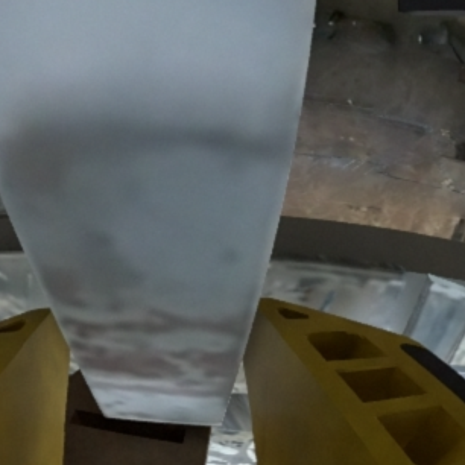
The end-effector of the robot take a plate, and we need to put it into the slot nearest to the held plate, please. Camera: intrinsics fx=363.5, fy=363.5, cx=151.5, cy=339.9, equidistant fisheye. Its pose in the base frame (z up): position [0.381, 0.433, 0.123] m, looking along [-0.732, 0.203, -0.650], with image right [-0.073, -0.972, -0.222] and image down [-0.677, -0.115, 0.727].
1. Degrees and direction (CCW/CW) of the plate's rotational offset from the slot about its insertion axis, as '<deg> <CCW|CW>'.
5.9 CCW
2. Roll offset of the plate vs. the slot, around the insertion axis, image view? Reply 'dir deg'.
ccw 5.9
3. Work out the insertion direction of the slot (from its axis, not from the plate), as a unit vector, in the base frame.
[-1.00, 0.00, 0.00]
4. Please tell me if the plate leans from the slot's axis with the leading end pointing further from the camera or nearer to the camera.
further
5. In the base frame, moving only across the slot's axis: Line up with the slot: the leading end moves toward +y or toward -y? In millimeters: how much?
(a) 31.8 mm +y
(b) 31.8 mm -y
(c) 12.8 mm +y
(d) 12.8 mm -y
c
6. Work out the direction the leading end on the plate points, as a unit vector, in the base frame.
[-0.99, 0.04, -0.16]
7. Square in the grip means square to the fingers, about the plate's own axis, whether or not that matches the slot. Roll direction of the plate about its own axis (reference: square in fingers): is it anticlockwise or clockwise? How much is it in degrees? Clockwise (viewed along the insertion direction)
clockwise, 7.4°
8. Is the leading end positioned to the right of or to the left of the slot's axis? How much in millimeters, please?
right, 13.3 mm
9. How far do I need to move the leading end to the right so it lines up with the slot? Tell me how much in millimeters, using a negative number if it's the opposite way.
-13.3
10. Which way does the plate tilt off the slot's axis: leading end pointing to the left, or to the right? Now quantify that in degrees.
right, 1.4°
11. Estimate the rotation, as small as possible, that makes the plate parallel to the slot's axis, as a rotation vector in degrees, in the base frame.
[0, 9, 2]
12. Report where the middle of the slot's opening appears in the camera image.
(126, 426)
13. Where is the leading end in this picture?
(162, 416)
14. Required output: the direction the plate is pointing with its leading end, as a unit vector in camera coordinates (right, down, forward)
[0.07, 0.54, 0.84]
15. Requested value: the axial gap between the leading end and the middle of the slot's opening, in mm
4.7 mm
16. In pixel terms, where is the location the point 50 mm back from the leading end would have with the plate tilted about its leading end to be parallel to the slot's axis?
(152, 309)
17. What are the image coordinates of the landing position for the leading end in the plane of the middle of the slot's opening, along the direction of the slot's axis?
(163, 423)
